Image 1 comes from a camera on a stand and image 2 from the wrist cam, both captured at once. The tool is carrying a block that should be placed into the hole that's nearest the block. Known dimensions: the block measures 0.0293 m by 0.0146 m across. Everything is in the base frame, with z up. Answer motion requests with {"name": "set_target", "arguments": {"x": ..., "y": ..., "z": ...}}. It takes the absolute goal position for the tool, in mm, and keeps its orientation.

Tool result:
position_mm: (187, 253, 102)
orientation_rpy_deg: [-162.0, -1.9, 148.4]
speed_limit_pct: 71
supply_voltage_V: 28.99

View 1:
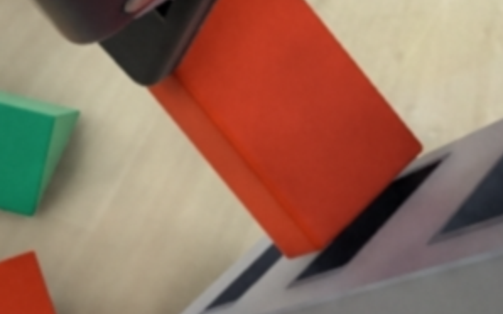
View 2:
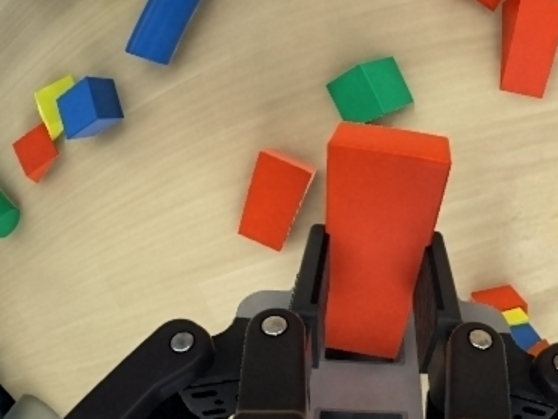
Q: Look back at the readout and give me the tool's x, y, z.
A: (187, 253, 102)
